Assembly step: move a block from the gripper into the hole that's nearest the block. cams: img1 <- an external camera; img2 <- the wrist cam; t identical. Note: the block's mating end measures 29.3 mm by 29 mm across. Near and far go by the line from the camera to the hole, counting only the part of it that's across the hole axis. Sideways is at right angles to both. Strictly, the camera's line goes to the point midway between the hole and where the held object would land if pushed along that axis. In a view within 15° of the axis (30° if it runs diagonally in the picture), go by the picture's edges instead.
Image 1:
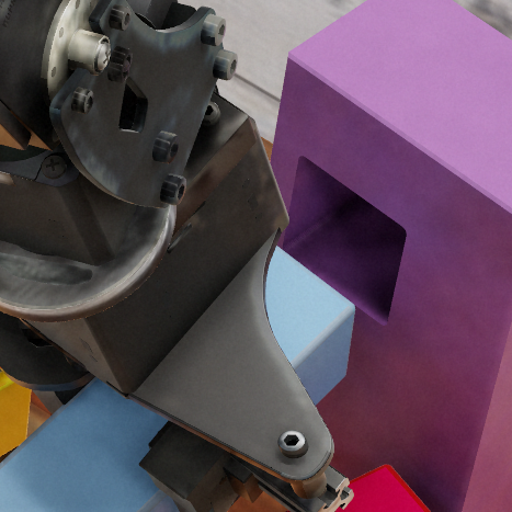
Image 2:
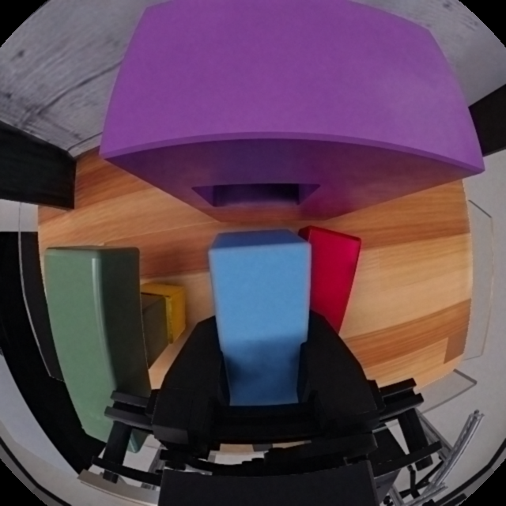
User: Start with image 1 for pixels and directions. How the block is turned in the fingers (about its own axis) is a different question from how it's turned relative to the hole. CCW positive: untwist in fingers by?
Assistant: +5°
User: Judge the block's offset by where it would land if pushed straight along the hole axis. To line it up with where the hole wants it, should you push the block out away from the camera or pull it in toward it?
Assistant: Pull in
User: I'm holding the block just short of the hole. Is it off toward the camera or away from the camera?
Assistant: It's off away from the camera.
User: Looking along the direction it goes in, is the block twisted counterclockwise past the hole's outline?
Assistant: No.
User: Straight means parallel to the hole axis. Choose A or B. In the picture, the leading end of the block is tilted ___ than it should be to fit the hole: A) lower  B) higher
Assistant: B
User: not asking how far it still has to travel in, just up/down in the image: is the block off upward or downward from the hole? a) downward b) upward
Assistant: a
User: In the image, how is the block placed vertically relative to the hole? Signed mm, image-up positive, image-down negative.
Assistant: -4.9 mm
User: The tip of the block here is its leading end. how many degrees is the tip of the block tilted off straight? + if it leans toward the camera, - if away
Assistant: +9°
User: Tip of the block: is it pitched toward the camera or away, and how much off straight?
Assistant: Toward, 9°
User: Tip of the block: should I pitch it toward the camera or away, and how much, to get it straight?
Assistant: Away, 9°
